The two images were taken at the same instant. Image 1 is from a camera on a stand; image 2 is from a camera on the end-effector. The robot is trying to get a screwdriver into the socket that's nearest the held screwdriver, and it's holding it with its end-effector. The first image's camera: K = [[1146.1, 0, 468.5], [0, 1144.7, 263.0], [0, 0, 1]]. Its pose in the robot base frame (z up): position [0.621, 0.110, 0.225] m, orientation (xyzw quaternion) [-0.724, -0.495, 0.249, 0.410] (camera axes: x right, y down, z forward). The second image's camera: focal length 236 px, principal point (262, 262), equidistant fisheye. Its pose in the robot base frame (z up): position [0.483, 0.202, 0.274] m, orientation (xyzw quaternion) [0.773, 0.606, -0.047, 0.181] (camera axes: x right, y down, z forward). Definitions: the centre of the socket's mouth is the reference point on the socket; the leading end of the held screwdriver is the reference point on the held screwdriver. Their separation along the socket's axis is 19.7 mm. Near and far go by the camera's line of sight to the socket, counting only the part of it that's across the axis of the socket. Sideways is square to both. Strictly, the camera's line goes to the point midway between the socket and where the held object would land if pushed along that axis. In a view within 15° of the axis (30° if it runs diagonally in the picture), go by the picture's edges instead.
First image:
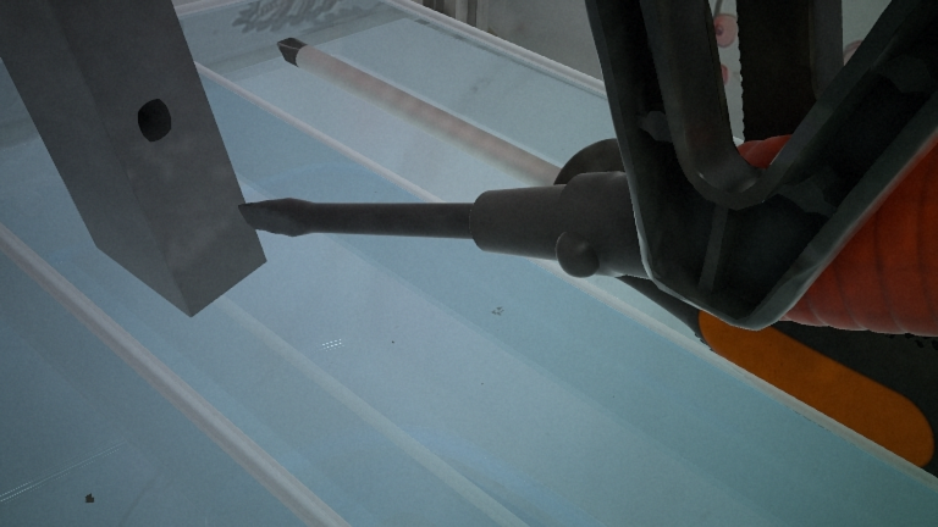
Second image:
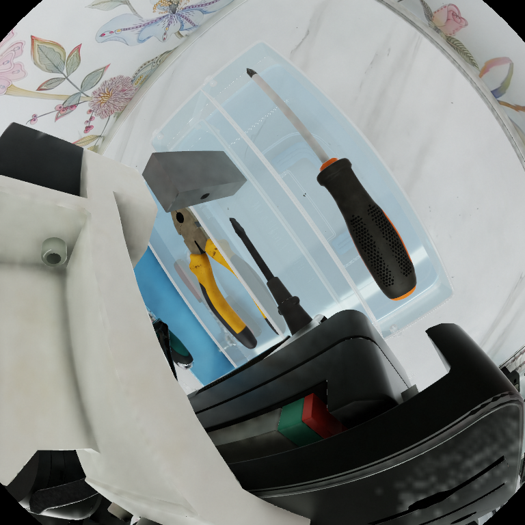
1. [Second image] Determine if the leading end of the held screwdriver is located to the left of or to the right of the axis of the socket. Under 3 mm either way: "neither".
Right

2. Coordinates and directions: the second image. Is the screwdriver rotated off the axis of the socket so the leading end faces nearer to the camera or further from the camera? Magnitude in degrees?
Further, 22°

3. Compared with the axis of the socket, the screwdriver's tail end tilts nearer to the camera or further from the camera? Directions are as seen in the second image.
Nearer

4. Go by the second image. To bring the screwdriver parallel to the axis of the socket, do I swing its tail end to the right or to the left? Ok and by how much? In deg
Right, 3°

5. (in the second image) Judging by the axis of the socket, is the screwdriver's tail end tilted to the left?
Yes

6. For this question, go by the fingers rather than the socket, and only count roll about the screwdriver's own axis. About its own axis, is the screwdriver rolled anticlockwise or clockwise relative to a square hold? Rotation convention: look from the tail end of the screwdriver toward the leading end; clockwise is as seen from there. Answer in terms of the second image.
Anticlockwise

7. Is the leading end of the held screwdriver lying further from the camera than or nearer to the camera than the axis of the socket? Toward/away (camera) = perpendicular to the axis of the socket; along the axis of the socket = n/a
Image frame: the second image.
Further

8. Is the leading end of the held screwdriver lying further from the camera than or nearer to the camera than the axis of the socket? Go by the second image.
Further
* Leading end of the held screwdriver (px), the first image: (244, 216)
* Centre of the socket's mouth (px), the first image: (154, 120)
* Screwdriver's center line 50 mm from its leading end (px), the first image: (496, 221)
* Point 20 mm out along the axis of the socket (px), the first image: (232, 166)
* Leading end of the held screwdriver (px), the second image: (231, 218)
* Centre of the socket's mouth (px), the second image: (205, 196)
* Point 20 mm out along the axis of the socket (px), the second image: (223, 221)
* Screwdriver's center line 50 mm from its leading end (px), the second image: (273, 282)
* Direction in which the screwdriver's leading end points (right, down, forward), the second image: [-0.51, -0.78, 0.37]
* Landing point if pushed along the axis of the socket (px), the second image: (214, 194)
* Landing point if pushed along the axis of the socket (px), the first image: (170, 169)
